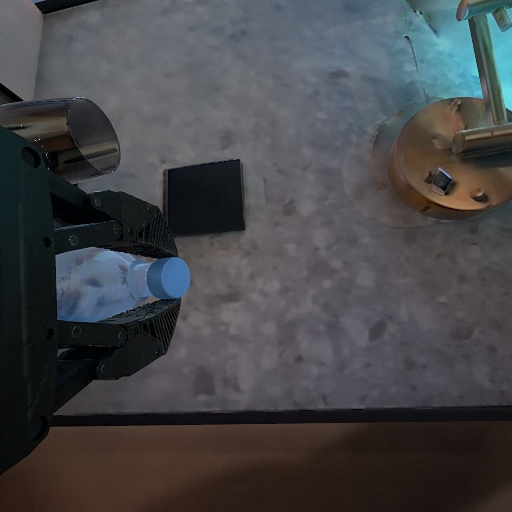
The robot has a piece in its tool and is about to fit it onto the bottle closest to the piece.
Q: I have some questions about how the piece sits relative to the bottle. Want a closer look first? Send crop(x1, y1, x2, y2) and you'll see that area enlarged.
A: crop(120, 230, 220, 330)
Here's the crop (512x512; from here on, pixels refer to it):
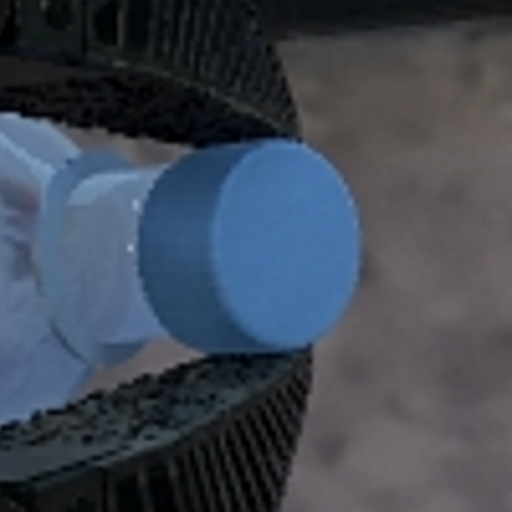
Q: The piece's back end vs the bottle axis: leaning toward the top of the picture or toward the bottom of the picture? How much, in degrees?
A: 0°
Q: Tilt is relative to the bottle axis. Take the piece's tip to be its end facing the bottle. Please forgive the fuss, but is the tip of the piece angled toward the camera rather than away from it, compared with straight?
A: No
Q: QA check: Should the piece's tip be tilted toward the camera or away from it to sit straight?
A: The tip should be tilted 18° toward the camera.
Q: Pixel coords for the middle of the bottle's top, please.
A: [174, 250]
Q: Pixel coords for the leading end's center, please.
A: [220, 250]
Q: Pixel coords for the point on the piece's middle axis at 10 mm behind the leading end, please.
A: [272, 245]
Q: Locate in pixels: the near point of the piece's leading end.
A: [135, 258]
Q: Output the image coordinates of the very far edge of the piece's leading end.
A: [294, 243]
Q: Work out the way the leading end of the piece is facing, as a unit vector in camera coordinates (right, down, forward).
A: [-0.89, 0.10, 0.44]
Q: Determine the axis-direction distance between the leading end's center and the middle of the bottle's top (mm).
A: 7.0 mm
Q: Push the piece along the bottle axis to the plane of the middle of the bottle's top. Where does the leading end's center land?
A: [176, 254]
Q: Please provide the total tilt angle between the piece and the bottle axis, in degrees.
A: 18°
